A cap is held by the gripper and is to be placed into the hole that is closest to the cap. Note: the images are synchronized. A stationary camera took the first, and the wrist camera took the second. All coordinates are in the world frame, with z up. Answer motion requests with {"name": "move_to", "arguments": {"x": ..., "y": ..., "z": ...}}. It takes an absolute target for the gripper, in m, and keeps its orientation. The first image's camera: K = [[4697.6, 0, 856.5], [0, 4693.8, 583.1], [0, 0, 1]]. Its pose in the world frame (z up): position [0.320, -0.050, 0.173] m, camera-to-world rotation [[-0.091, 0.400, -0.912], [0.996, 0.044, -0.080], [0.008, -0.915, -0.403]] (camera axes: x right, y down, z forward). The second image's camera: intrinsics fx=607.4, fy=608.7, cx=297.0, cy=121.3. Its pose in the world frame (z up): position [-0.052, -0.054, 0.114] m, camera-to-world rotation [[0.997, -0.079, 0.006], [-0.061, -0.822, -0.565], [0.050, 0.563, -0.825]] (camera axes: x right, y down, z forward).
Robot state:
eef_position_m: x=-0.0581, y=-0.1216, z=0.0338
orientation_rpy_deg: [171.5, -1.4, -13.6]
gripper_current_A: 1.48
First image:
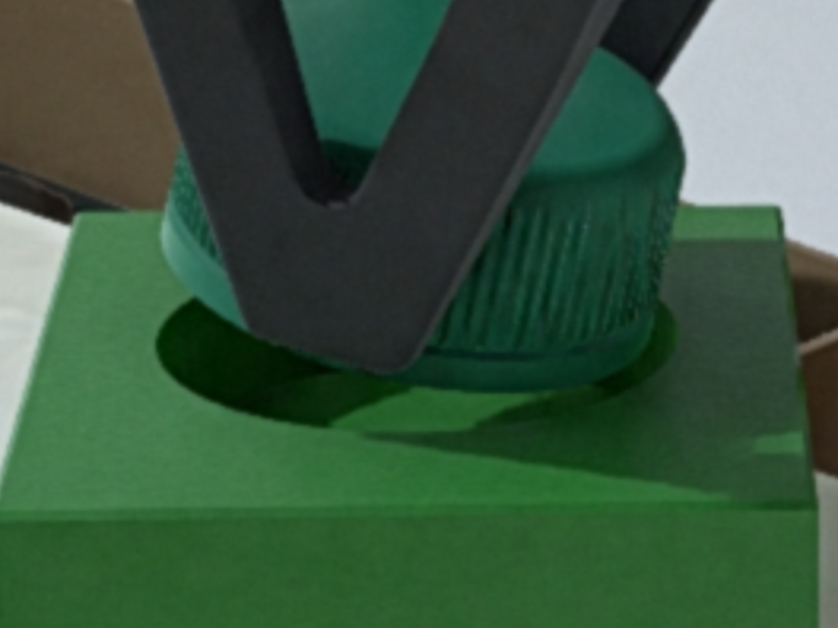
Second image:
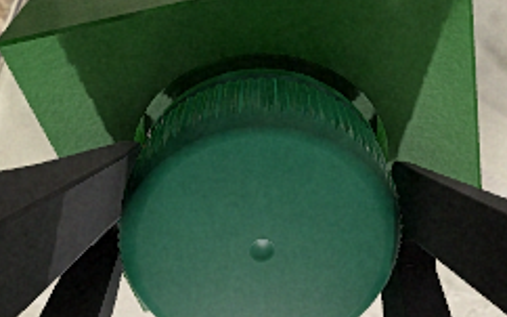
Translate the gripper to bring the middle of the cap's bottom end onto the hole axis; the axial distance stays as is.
{"name": "move_to", "arguments": {"x": -0.0580, "y": -0.1209, "z": 0.0338}}
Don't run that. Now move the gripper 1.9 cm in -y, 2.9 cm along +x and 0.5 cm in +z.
{"name": "move_to", "arguments": {"x": -0.0291, "y": -0.1406, "z": 0.0388}}
